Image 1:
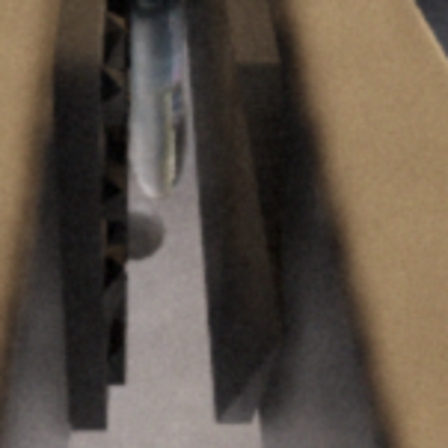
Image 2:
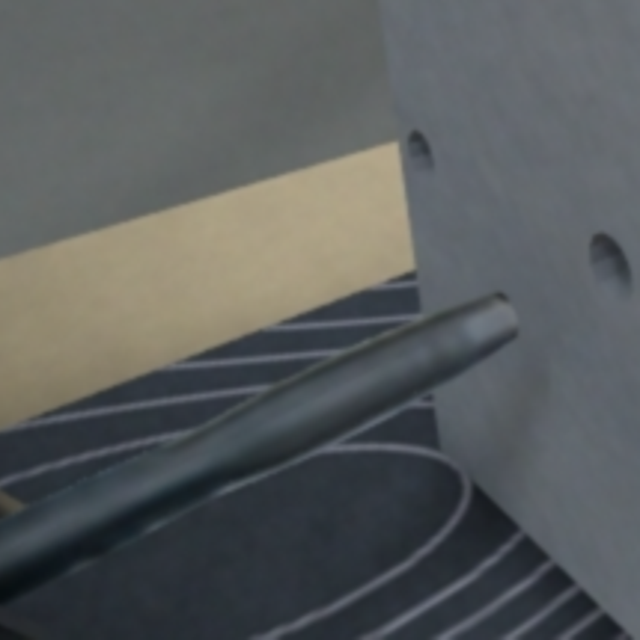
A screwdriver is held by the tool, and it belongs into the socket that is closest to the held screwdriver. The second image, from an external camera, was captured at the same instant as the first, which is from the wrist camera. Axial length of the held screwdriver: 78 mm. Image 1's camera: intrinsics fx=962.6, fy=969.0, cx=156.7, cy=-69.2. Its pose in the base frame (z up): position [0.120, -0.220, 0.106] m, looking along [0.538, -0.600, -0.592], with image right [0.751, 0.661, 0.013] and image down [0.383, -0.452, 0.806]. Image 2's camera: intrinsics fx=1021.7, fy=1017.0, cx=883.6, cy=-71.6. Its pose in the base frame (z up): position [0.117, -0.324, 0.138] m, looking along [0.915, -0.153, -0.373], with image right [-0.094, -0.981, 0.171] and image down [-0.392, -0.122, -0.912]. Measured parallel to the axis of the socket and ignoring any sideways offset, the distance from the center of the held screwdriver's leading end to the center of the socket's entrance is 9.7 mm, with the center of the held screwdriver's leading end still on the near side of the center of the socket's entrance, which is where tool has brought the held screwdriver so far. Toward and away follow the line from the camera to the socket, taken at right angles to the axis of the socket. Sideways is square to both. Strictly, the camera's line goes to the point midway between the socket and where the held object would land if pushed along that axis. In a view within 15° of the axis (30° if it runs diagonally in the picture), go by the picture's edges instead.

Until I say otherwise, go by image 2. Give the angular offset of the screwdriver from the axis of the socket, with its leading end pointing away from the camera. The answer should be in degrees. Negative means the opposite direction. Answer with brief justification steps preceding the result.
Leading end at (505, 315)
30 mm back along its center line: (144, 491)
If it were straight, that would be at (143, 485)
The difference has a component of 1.0 px farther from the camera
At about 1.81 px/mm, that's 1.0 / 1.81 = 0.6 mm
Its tail end leans asin(0.6 / 30) = 1° that way, so its leading end points closer to the camera
Answer: -1
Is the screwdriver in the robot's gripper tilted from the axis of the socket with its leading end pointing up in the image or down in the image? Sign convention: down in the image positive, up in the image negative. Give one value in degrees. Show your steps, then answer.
Leading end at (505, 315)
30 mm back along its center line: (144, 491)
If it were straight, that would be at (143, 485)
The difference has a component of 4.8 px down in the image
At about 13.17 px/mm, that's 4.8 / 13.17 = 0.4 mm
Its tail end leans asin(0.4 / 30) = 1° that way, so its leading end points up in the image
Answer: -1
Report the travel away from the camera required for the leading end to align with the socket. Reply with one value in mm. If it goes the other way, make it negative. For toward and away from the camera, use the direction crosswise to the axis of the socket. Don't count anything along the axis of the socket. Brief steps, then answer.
Image 2: leading end at (505, 315), socket at (610, 269)
Image 1: leading end at (159, 180), socket at (135, 231)
Let g be the gap along the axis, d the offset away from image 2's camera, and s the offset downward in image 2
s ≈ -0.3 mm
In image 2 it looks 10.6 mm out along the axis: 0.89 g + 0.45 d = 10.6
In image 1 it looks 3.4 mm across the axis (right is positive): 0.72 d - 0.7 s = 3.4
Solving: g = 9.7 mm, d = 4.4 mm
Answer: -4.4
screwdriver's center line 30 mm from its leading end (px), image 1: (158, 60)
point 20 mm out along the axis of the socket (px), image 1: (131, 172)
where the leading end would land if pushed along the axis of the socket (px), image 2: (591, 274)
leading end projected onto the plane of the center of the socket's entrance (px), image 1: (159, 208)
